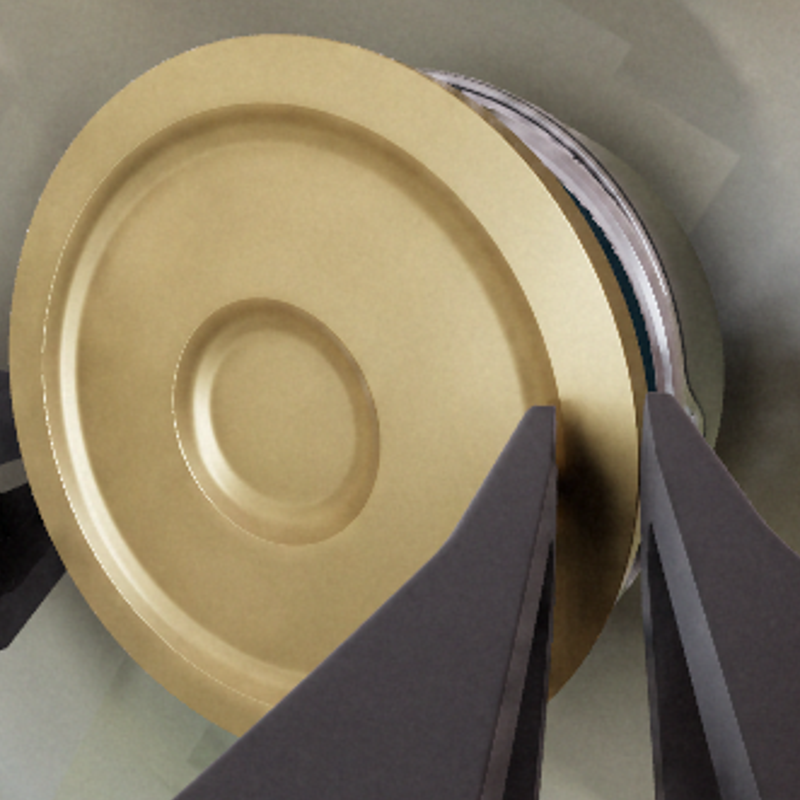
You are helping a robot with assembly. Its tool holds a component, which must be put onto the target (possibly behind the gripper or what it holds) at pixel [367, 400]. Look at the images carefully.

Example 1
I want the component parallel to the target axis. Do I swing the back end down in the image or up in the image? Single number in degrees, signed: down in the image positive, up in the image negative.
-6.1
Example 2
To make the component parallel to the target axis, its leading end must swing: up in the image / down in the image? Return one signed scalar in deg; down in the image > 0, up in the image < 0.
6.1
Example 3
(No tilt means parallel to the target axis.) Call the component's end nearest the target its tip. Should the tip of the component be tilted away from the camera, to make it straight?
Yes
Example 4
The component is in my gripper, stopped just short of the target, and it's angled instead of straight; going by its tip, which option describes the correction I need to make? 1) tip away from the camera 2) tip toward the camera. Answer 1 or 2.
1
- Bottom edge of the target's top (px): x=436, y=697
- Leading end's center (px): x=291, y=416
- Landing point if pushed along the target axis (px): x=360, y=403
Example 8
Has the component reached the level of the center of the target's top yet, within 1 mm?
No
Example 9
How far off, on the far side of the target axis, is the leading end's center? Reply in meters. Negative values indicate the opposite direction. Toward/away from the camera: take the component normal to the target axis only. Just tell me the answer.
0.0013
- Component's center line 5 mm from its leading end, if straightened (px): x=272, y=419
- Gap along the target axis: 0.0218 m
